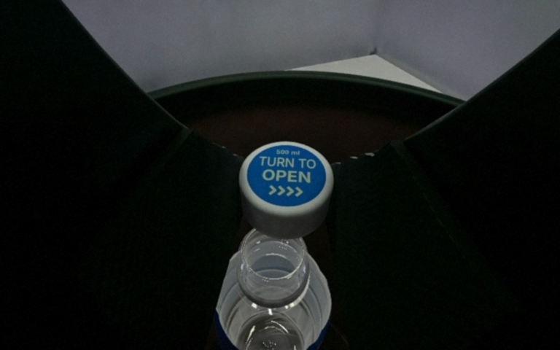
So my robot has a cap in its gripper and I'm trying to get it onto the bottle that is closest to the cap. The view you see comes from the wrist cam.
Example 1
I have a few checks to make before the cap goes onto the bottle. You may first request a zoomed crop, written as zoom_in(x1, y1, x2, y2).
zoom_in(210, 160, 390, 340)
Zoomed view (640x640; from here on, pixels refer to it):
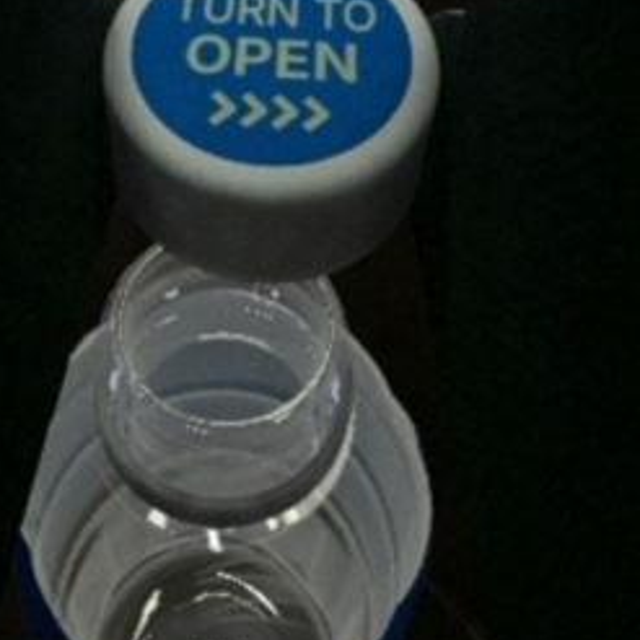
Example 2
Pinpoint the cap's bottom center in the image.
(266, 140)
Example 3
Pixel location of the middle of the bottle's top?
(226, 317)
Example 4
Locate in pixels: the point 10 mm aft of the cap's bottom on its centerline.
(270, 80)
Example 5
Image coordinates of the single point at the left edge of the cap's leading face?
(112, 133)
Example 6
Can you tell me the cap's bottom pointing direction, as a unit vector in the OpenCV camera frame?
[-0.02, 0.63, 0.78]
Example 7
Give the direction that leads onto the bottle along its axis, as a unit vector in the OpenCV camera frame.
[-0.03, 0.70, 0.72]
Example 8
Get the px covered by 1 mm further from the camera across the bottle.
8.6
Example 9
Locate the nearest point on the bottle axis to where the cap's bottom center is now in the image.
(229, 224)
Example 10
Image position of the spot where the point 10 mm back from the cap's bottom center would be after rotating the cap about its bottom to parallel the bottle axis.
(271, 73)
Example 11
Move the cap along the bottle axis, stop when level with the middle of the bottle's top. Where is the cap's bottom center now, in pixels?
(259, 237)
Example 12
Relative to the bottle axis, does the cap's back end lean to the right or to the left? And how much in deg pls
Left, 1°
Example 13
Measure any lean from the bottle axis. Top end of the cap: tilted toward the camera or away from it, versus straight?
Toward
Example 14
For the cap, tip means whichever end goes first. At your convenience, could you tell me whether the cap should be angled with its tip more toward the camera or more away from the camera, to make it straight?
Toward
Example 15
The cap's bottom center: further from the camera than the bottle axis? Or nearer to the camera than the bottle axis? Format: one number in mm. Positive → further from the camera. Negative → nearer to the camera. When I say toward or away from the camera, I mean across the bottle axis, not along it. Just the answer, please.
10.2
